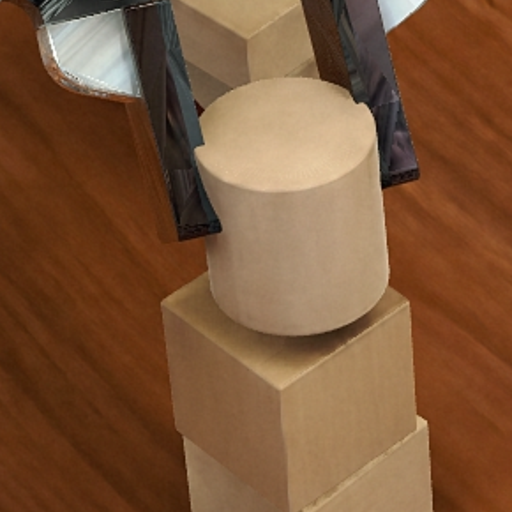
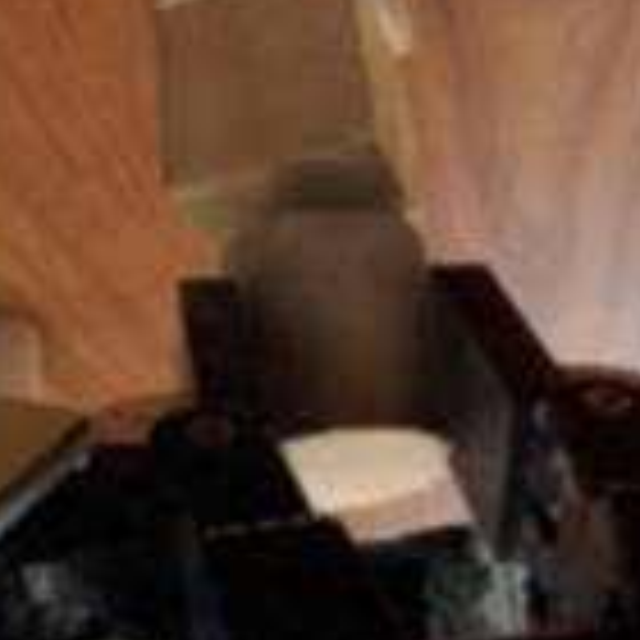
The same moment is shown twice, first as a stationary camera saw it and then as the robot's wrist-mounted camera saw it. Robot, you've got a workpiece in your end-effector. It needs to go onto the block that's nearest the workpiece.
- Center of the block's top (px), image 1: [284, 299]
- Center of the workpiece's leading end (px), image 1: [300, 279]
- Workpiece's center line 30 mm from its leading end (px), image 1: [284, 130]
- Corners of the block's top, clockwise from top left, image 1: [156, 299], [290, 213], [413, 299], [278, 389]
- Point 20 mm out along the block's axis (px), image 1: [277, 206]
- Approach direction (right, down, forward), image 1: [0.05, 0.74, 0.67]
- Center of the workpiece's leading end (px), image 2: [320, 260]
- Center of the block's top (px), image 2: [301, 216]
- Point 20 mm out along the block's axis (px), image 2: [317, 355]
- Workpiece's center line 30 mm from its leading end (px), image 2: [345, 472]
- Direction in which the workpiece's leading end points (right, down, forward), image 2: [-0.05, -0.80, 0.60]
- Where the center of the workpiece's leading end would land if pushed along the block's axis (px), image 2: [315, 223]
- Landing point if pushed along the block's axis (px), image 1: [302, 304]
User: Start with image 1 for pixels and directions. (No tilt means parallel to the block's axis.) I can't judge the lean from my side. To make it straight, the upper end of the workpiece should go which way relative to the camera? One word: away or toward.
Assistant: toward
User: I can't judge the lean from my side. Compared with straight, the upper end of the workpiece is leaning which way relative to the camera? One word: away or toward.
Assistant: away
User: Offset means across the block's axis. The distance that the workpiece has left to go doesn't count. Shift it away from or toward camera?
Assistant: Away
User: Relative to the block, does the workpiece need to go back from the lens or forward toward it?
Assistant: Back from the lens, 1.6 mm.
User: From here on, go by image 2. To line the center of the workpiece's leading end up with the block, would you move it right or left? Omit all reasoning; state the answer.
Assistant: Left
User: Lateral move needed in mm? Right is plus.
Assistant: -1.8 mm
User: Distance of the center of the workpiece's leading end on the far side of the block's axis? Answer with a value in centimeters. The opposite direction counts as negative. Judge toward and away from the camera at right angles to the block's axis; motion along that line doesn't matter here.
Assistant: 0.25
